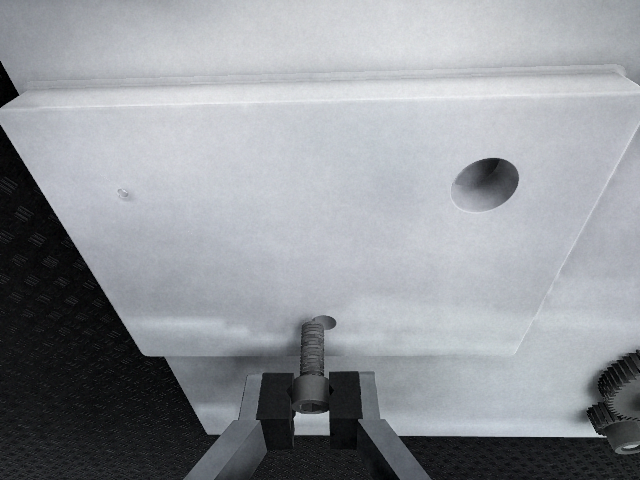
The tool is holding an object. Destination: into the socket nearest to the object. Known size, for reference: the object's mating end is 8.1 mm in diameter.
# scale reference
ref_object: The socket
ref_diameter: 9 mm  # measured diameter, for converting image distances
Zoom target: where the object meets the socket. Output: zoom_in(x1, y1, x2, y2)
zoom_in(240, 280, 380, 420)
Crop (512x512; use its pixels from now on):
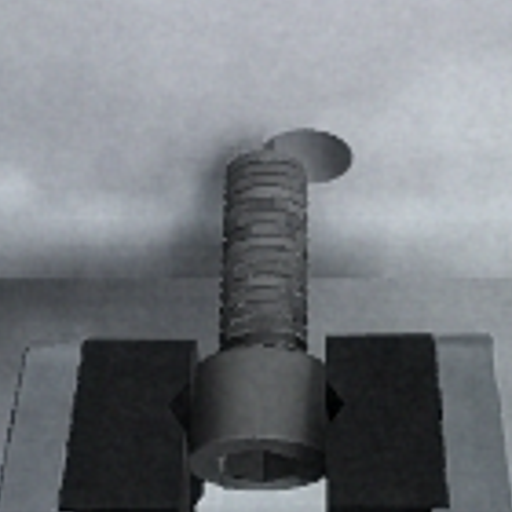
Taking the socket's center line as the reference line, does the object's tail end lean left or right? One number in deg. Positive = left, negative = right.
-1
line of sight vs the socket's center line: 54°
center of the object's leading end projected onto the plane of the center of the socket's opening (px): (267, 156)
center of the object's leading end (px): (266, 172)
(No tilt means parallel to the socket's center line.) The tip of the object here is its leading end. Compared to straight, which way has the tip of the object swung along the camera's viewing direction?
Toward the camera
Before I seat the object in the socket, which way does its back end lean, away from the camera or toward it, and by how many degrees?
Away from the camera, by 6 degrees.
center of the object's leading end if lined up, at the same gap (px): (306, 174)
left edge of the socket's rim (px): (261, 157)
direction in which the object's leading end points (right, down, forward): [0.01, -0.73, 0.68]
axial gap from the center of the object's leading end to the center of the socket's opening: 0.002 m
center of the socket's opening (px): (306, 158)
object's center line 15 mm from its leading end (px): (263, 317)
